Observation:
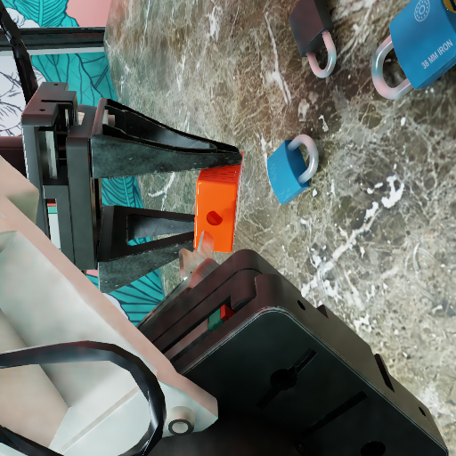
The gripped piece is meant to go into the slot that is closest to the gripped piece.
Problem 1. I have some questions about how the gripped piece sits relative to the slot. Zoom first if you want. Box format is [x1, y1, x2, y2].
[170, 200, 270, 300]
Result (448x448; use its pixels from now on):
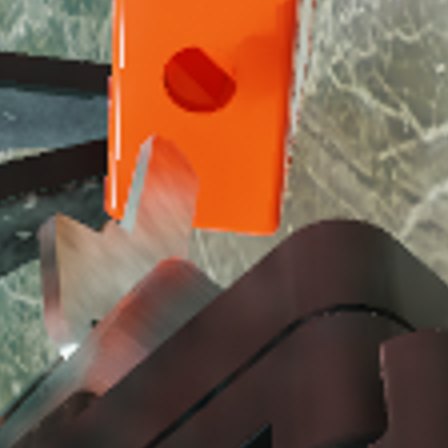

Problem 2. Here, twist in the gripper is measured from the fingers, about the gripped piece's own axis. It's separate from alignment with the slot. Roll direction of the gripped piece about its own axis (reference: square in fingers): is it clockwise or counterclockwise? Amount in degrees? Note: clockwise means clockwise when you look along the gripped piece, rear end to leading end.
3° clockwise

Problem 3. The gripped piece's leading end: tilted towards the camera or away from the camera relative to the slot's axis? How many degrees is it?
8° away

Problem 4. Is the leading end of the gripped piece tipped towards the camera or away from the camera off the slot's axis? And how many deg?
8° away

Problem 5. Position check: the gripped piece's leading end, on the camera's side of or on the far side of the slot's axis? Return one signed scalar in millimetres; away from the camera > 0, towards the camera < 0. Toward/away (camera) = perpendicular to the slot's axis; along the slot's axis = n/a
3

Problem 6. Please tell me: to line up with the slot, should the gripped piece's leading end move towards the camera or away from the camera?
towards

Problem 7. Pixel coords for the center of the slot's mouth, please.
(200, 80)

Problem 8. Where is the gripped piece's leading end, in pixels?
(172, 153)

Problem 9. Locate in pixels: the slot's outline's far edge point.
(191, 112)

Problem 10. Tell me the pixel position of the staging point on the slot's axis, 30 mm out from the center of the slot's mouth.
(164, 218)

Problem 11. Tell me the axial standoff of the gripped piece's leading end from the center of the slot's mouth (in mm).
11

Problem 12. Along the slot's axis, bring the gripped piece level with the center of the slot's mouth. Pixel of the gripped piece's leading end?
(186, 103)

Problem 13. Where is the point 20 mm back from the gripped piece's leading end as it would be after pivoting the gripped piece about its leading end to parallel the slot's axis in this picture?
(146, 251)
